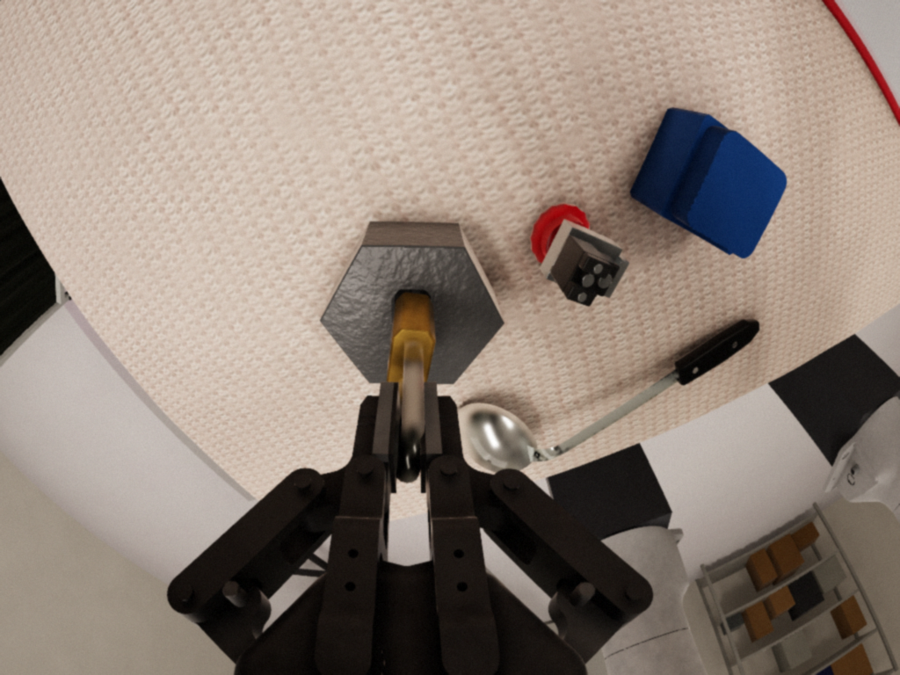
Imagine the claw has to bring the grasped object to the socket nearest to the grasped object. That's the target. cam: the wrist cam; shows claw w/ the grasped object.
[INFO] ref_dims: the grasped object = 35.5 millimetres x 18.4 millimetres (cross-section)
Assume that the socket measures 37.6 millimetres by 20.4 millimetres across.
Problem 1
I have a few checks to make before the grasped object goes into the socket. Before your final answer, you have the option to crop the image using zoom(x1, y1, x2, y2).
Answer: zoom(240, 240, 520, 520)
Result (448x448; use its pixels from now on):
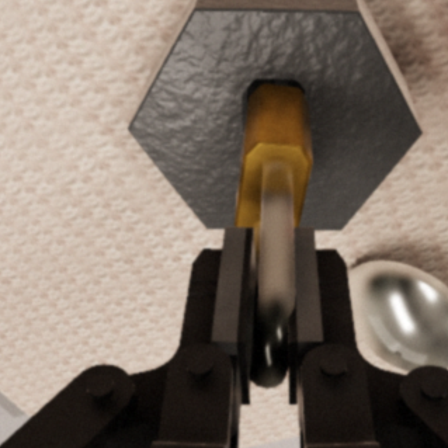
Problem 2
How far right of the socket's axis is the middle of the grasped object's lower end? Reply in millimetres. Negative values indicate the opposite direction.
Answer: -0.5
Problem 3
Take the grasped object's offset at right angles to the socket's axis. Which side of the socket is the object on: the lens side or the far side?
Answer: the lens side
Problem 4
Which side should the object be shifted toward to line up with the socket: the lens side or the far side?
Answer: the far side
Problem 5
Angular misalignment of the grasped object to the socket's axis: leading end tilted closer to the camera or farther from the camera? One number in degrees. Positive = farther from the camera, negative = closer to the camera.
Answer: -1
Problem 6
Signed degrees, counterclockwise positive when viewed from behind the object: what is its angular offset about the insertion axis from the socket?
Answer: -8
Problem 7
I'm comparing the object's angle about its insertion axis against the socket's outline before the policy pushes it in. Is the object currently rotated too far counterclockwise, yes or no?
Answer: No.
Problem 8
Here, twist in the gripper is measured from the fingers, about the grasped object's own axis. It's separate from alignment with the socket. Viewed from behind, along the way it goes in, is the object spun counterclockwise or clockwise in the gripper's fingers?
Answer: clockwise
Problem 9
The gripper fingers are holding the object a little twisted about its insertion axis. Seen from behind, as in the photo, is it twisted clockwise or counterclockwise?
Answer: Clockwise
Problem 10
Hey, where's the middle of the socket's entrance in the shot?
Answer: (274, 131)
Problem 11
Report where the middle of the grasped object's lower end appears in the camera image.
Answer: (273, 133)
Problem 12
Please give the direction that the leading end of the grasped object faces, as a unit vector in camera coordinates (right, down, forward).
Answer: [-0.07, -0.57, 0.82]
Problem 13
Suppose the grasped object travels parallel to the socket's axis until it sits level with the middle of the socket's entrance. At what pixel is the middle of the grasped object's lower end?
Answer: (273, 127)
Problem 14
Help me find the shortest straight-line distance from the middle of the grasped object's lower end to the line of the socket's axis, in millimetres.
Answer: 1.6 mm
